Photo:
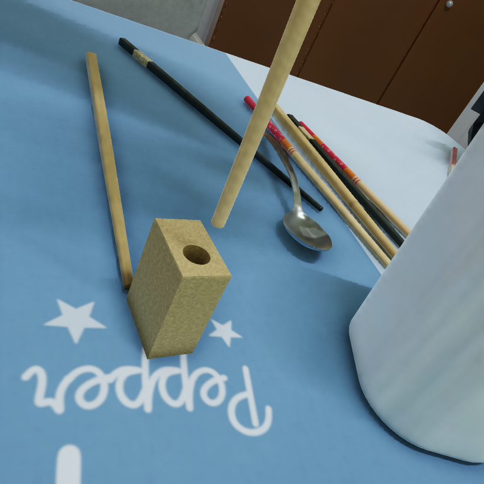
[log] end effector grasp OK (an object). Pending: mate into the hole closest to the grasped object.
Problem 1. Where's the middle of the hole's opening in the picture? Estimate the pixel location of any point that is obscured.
(196, 254)
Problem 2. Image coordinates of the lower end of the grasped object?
(217, 224)
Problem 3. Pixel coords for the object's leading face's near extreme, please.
(215, 228)
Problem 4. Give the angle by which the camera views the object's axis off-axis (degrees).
57 degrees
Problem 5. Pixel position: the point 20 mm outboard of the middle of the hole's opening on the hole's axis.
(218, 203)
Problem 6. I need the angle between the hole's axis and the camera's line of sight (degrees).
54 degrees
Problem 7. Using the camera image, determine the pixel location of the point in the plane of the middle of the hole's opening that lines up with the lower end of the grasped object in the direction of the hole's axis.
(202, 257)
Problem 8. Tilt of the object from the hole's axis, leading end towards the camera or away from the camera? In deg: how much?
away, 1 degree
